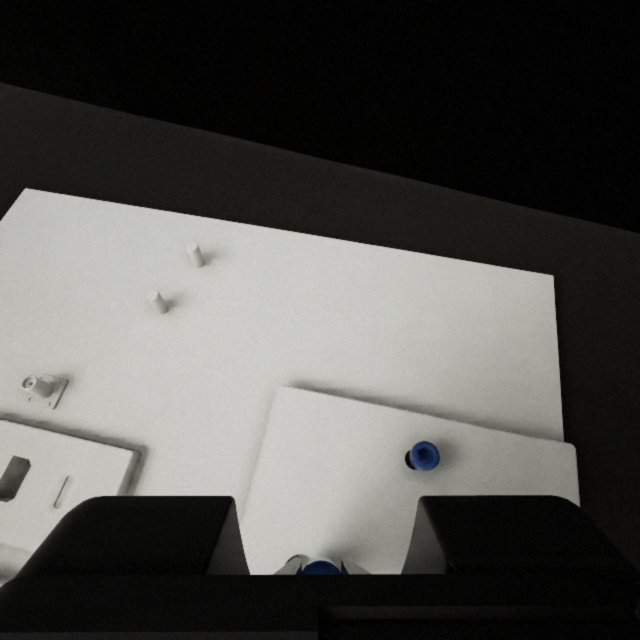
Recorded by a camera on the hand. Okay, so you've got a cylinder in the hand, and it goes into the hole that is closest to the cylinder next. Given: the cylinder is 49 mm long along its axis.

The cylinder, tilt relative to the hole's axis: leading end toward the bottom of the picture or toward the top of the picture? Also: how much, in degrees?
Hard to tell from this view: somewhere between 6° up and 35° down. I'd look again from closer, or from another side.
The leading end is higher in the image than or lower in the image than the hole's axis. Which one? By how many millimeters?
Lower, 0.1 mm
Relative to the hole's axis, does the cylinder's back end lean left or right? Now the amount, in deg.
Unclear from this view: somewhere between 32° left and 9° right. A closer look or another angle would help.
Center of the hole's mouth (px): [300, 577]
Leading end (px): [321, 578]
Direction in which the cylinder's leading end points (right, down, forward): [0.01, 0.51, 0.86]
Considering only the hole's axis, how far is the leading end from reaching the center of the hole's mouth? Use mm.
Unclear from nearly end-on: probably 0 to 21 mm. A look from the side would help.
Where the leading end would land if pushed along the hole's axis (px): [321, 577]
